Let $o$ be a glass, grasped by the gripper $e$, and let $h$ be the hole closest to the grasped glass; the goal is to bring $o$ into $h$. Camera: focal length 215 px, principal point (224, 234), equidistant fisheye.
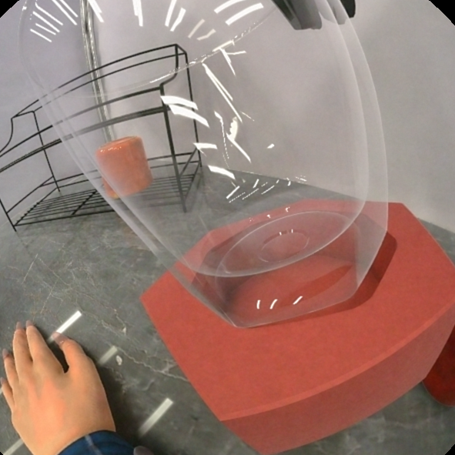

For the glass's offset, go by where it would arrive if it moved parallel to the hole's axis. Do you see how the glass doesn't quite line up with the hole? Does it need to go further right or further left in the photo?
It needs to go further right.

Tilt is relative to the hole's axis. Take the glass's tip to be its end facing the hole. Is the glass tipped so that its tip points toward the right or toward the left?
Its tip points toward the right.

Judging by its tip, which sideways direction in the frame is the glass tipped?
Right

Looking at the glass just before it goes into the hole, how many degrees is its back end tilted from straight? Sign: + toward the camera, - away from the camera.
+3°

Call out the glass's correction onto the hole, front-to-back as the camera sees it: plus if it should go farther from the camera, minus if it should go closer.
+10 mm
